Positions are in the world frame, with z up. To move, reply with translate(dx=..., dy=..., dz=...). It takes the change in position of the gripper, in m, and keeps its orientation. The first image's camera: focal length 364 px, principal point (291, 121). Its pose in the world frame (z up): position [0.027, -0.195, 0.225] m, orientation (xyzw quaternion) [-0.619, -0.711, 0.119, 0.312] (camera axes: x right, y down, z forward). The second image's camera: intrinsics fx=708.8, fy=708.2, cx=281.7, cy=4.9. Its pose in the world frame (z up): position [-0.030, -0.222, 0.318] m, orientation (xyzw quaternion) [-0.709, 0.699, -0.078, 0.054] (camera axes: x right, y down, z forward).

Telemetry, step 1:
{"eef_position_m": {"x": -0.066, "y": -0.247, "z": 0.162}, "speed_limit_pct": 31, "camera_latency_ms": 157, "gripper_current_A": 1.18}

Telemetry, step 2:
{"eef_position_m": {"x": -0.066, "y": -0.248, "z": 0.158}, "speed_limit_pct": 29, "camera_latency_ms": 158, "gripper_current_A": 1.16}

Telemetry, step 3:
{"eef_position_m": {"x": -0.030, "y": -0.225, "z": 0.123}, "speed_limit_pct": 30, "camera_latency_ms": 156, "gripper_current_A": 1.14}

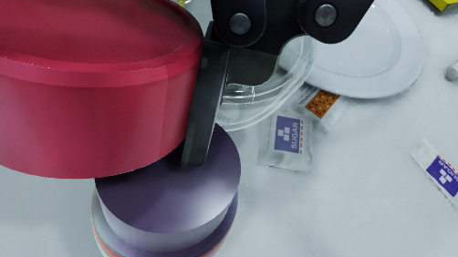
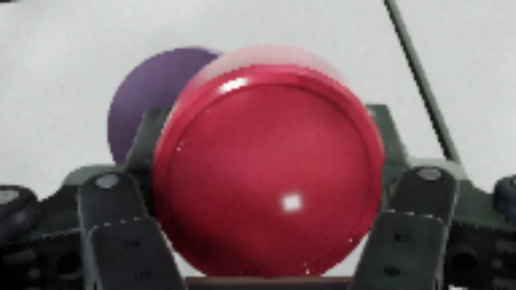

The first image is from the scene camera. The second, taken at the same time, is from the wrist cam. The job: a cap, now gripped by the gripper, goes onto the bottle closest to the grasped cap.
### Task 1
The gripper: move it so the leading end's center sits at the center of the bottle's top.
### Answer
translate(dx=0.005, dy=0.022, dz=-0.014)
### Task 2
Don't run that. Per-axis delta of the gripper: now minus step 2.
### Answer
{"x": 0.036, "y": 0.023, "z": -0.035}
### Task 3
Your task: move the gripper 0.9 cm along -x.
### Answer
translate(dx=-0.009, dy=0.000, dz=0.000)
